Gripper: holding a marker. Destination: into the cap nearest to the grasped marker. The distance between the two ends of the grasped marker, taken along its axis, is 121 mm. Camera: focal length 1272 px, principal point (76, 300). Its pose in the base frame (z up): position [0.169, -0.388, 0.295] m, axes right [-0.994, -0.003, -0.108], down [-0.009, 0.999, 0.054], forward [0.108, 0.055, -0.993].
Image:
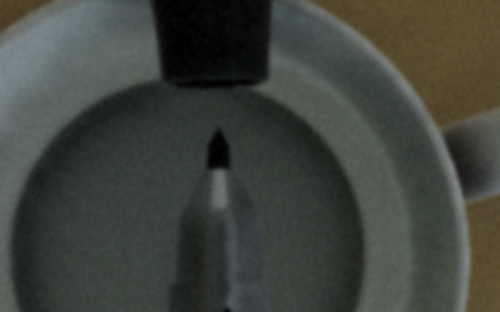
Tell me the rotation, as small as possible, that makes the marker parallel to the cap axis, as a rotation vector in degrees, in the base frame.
[-7, 0, -1]
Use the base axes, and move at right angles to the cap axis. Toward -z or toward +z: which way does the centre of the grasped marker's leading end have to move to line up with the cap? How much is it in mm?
Unclear from this view: probably between 7.0 mm -z and 7.0 mm +z. I'd look again from closer, or from another side.
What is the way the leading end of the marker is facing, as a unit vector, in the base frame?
[0.01, -0.99, -0.11]
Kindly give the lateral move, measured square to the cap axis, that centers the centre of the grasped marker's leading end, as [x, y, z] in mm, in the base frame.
[0.6, 0.0, -1.6]
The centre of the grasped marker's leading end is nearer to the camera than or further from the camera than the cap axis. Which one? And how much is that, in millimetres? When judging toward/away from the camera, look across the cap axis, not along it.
Unclear from this view: somewhere between 7.0 mm nearer and 7.0 mm further. A closer look or another angle would help.
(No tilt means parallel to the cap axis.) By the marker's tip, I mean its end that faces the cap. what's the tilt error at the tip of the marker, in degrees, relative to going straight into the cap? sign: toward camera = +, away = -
-7°
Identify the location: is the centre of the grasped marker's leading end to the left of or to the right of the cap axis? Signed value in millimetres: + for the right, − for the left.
0.6
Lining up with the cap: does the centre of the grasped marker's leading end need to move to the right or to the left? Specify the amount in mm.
0.6 mm left
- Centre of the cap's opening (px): (214, 82)
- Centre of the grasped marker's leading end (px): (218, 125)
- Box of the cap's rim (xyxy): [168, 77, 261, 87]
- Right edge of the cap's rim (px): (261, 82)
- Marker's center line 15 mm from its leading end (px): (218, 225)
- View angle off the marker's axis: 79 degrees
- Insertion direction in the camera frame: [0.00, -1.00, -0.07]
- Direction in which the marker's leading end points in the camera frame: [0.01, -1.00, 0.06]
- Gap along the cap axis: 6.6 mm
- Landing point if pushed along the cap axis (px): (218, 81)
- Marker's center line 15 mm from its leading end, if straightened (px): (217, 226)
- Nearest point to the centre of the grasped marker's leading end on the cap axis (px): (214, 126)
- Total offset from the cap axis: 1.7 mm
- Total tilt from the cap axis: 7 degrees
